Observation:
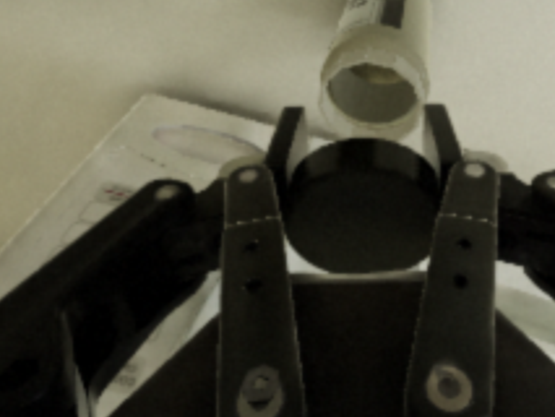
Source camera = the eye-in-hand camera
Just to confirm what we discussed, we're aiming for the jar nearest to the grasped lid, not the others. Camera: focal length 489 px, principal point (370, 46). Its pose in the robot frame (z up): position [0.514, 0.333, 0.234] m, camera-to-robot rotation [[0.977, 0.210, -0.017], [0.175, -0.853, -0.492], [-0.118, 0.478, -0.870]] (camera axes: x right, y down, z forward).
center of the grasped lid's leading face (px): (364, 195)
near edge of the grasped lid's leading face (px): (376, 137)
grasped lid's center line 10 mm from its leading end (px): (364, 223)
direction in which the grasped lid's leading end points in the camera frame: [0.00, -0.51, 0.86]
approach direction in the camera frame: [0.12, -0.48, 0.87]
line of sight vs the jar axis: 36.2°
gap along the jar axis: 40.5 mm
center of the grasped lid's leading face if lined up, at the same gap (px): (353, 187)
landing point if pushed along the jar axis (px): (378, 112)
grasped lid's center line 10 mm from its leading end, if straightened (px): (359, 222)

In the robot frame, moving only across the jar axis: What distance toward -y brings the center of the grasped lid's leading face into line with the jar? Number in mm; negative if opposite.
-2.0

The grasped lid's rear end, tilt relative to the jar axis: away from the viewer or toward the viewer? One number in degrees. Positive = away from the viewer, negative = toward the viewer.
0.9

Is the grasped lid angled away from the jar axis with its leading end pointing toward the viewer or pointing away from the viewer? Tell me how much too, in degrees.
toward, 0.9°

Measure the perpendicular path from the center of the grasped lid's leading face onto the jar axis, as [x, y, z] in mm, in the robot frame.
[-3.6, 2.0, 0.0]

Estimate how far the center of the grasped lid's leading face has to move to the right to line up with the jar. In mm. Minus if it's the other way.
-3.5

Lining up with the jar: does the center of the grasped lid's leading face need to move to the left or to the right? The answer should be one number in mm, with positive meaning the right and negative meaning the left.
-3.5

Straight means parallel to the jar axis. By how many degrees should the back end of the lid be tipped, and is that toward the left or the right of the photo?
7.0°, toward the left.

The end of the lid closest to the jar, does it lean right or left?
It leans left.

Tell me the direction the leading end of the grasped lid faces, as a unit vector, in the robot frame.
[-0.12, 0.01, -0.99]
